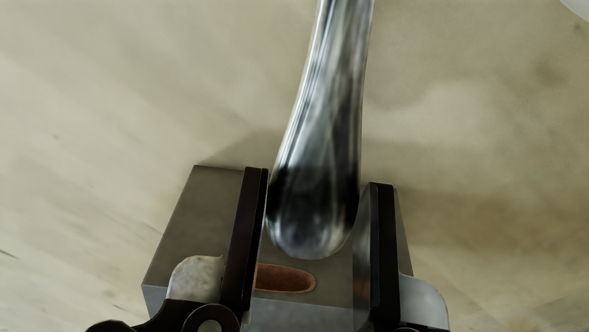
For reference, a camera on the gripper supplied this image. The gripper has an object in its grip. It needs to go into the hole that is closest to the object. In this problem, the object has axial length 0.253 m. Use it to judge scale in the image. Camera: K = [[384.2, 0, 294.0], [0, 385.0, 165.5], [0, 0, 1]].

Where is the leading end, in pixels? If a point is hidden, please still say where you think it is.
(302, 256)

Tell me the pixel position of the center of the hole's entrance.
(268, 277)

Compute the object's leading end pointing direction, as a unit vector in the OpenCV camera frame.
[-0.12, 0.84, 0.53]

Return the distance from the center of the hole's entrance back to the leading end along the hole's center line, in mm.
16.6 mm

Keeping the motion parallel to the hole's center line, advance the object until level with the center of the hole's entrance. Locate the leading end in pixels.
(297, 284)

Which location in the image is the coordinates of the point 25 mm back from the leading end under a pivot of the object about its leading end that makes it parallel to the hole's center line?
(311, 203)

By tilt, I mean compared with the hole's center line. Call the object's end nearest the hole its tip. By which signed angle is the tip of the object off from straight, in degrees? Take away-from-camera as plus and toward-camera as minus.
-7°

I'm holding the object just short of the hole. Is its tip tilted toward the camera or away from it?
Toward the camera.

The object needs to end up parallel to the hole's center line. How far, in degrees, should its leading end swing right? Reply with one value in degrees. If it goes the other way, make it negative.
1

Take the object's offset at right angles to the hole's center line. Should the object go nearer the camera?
No

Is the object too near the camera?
Yes

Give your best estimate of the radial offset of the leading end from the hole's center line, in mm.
11.3 mm
